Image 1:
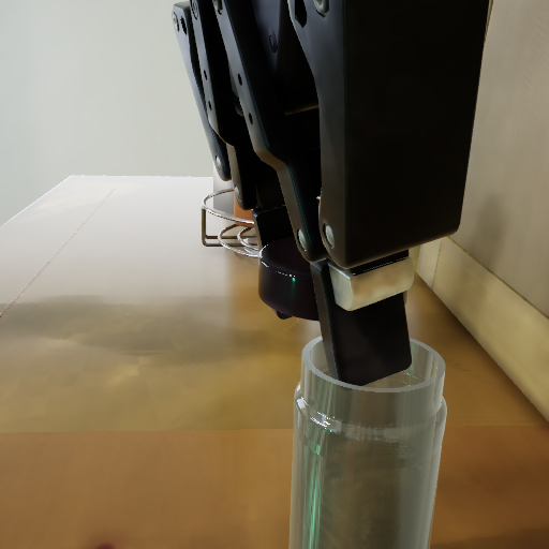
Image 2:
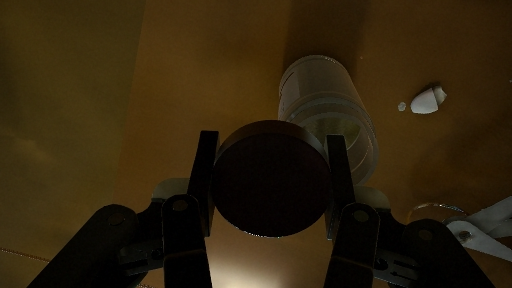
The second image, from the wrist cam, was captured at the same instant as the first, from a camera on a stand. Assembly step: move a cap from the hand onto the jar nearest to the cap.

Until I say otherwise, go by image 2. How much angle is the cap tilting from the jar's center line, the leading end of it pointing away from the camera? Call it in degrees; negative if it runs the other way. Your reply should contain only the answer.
-1
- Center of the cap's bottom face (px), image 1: [332, 293]
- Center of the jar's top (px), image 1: [372, 357]
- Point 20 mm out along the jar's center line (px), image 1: [378, 288]
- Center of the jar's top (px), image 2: [329, 156]
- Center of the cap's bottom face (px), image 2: [271, 172]
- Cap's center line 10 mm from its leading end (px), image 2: [271, 186]
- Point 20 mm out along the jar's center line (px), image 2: [335, 182]
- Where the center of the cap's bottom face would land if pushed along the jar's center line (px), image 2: [272, 159]
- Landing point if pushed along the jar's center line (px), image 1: [330, 326]
